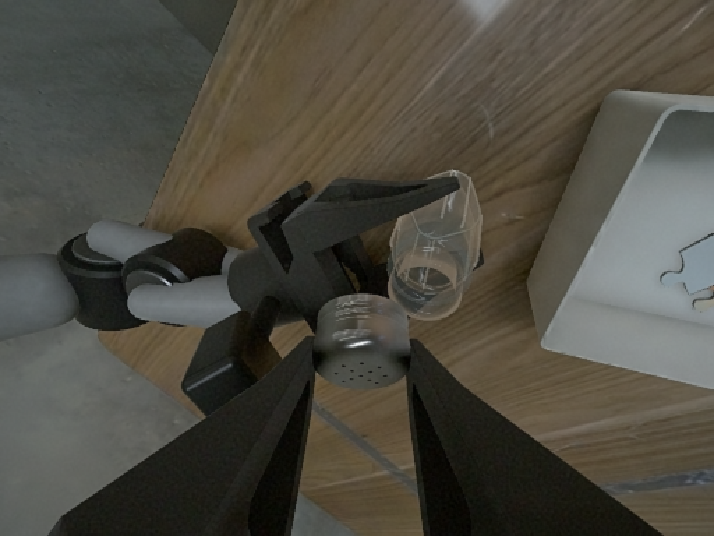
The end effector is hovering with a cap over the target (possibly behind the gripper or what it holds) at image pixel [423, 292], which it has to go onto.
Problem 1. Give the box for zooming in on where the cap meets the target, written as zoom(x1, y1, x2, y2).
zoom(270, 150, 560, 440)
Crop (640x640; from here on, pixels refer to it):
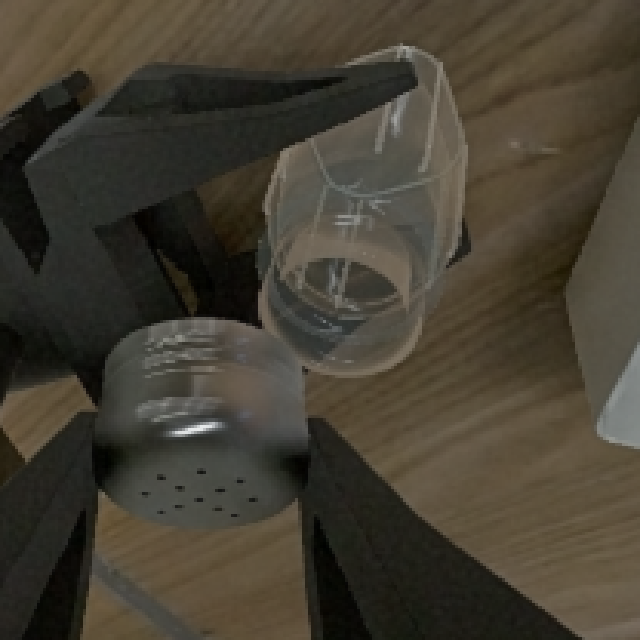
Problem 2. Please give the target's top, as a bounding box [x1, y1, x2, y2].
[259, 245, 422, 377]
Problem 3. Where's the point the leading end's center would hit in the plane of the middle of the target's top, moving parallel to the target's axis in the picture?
(235, 304)
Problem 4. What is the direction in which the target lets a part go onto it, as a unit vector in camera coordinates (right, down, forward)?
[0.30, -0.52, 0.80]
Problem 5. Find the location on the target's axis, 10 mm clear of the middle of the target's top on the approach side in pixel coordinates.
(329, 348)
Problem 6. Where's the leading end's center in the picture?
(203, 379)
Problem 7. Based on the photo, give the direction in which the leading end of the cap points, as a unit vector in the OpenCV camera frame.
[0.04, -0.73, 0.69]
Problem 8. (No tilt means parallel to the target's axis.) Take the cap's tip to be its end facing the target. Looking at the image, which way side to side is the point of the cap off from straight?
Left
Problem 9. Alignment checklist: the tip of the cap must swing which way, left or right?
right
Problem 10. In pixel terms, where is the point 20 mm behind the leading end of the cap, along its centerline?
(199, 491)
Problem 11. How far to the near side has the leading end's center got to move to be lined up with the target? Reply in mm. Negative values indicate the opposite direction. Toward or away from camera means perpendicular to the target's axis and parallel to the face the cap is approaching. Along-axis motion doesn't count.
5
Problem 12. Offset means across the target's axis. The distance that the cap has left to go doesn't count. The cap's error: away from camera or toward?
Away from the camera.
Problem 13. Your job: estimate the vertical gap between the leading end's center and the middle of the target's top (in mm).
22 mm
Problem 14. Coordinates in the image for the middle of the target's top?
(337, 315)
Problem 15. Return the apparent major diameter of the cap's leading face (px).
198 px
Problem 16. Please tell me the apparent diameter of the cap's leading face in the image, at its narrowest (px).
113 px
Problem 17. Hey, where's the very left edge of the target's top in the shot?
(259, 289)
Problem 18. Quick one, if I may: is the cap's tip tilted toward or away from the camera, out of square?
Toward
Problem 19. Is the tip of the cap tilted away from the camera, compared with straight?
No
